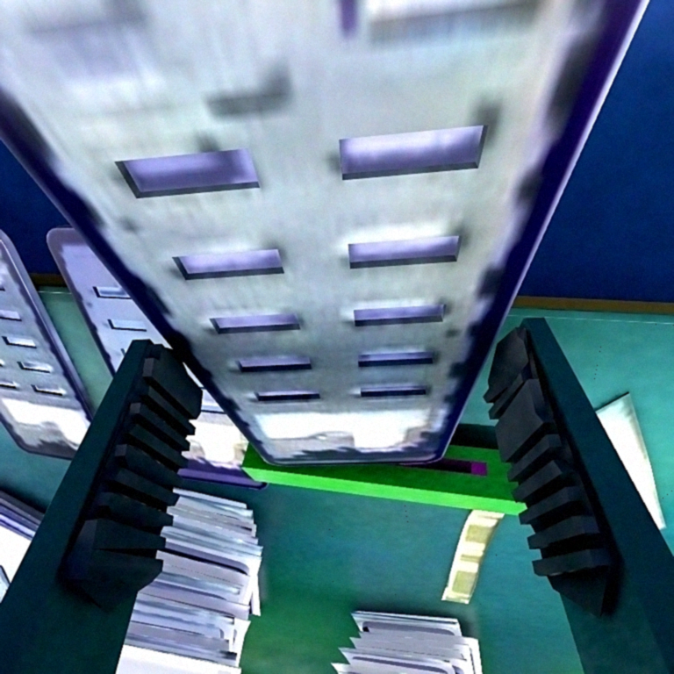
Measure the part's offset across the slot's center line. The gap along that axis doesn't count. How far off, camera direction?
2 mm too close to the camera.

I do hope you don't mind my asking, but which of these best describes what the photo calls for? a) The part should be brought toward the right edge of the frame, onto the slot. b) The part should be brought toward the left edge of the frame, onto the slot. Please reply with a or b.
a

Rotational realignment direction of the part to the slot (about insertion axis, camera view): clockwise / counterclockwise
clockwise

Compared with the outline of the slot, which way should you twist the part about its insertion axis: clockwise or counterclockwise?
Twist it clockwise.

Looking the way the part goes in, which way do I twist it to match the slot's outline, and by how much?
Clockwise, 8°
